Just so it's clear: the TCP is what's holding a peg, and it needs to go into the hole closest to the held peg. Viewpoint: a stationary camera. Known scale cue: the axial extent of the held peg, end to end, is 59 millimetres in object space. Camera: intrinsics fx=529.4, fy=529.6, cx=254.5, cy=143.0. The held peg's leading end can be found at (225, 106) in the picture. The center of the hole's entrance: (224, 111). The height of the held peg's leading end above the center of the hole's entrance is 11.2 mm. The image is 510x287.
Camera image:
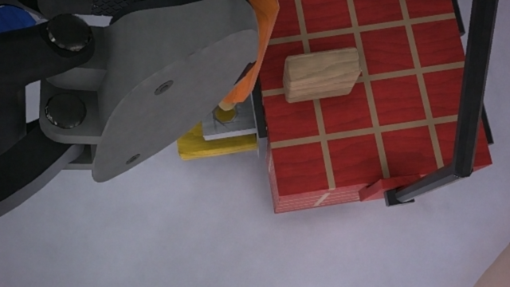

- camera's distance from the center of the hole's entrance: 19.2 cm
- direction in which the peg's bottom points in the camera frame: [-0.16, 0.37, 0.91]

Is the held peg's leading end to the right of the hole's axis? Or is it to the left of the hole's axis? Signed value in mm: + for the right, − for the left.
0.6

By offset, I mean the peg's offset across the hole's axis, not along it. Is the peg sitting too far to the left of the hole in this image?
No

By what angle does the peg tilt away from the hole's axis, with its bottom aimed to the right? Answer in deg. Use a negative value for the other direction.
-11

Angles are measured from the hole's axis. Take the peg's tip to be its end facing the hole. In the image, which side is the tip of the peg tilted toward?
Left

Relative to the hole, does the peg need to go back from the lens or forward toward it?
Back from the lens, 1.6 mm.

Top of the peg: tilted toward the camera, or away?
Away

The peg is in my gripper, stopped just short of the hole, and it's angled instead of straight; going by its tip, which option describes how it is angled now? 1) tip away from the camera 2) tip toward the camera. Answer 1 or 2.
2
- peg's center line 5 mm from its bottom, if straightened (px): (224, 102)
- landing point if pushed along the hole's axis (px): (227, 115)
